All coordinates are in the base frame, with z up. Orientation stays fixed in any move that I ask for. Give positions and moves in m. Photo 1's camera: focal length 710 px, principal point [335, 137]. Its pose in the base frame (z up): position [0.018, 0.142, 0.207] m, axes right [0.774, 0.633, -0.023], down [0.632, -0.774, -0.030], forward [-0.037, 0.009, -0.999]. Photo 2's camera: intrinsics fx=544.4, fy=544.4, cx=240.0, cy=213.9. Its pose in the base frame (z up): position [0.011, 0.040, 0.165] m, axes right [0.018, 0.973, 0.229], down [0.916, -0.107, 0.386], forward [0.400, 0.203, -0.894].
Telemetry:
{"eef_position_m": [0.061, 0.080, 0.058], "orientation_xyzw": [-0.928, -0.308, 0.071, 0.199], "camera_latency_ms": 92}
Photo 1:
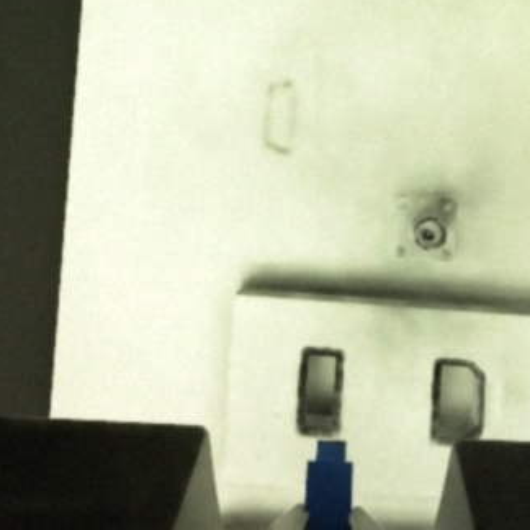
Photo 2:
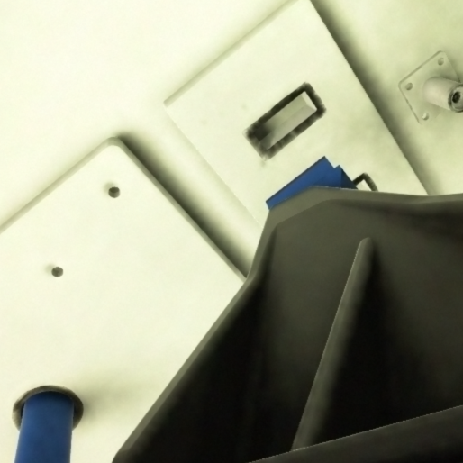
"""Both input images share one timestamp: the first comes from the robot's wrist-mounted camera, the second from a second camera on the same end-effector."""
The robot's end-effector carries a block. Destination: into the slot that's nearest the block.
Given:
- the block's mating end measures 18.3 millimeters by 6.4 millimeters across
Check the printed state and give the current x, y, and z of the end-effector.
[0.061, 0.080, 0.058]
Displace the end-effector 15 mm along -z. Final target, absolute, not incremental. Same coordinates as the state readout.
[0.061, 0.080, 0.043]
